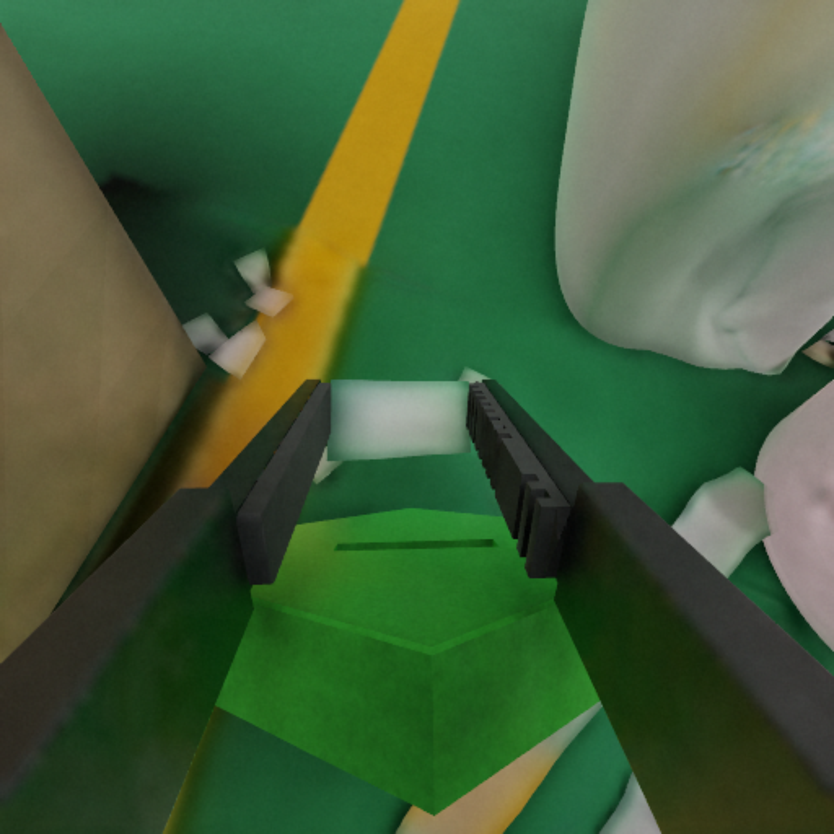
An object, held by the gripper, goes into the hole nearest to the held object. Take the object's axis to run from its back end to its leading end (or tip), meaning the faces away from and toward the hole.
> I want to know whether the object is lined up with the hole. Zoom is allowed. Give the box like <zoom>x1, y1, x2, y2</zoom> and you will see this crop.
<zoom>190, 290, 580, 680</zoom>
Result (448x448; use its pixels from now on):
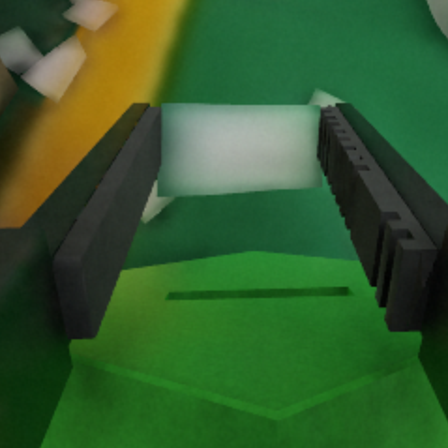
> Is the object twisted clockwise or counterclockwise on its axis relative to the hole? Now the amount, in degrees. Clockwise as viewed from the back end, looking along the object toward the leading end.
9° counterclockwise
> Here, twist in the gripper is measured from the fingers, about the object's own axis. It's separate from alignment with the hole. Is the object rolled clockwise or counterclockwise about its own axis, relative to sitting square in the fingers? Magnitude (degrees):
9° counterclockwise
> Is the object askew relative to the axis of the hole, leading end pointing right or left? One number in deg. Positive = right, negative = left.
0
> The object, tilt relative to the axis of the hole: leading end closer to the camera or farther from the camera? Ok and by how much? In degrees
1° closer
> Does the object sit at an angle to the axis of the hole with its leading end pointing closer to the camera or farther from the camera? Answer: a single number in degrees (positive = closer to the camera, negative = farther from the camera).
1
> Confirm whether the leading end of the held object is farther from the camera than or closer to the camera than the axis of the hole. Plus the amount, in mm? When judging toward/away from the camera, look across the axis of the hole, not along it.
2 mm farther
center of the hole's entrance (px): [259, 293]
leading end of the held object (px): [241, 194]
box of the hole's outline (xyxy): [163, 286, 355, 300]
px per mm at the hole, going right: 4.5
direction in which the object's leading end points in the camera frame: [0.02, 1.00, -0.06]
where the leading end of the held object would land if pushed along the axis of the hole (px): [243, 291]
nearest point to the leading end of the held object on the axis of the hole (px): [258, 194]
